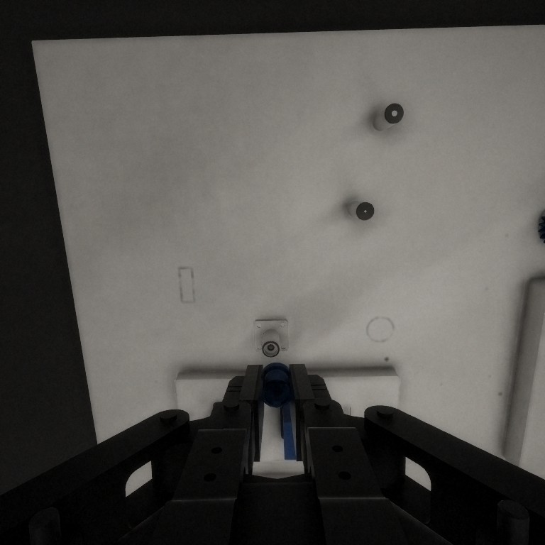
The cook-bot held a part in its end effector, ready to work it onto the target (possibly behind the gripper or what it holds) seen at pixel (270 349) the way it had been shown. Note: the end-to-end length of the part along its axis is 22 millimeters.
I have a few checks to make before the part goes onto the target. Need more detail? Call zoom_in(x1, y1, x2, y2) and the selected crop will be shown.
zoom_in(220, 330, 320, 430)
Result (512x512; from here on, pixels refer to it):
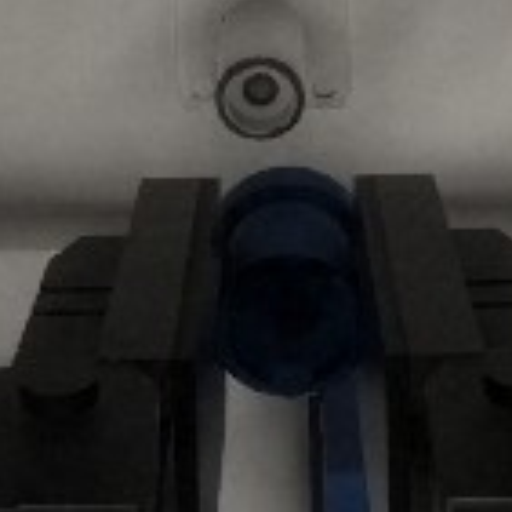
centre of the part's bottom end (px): (288,235)
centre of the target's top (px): (260,100)
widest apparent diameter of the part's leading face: 158 px
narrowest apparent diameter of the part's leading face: 142 px
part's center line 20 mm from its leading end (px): (291,364)
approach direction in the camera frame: [0.01, -0.23, 0.97]
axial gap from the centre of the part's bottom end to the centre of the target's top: 7 mm
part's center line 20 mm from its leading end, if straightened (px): (288,367)
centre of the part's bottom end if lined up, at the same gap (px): (259,136)
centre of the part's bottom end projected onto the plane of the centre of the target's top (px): (287,195)
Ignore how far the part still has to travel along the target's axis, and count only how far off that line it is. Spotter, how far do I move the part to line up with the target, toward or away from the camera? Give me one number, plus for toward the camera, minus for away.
+10 mm
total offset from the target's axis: 10 mm
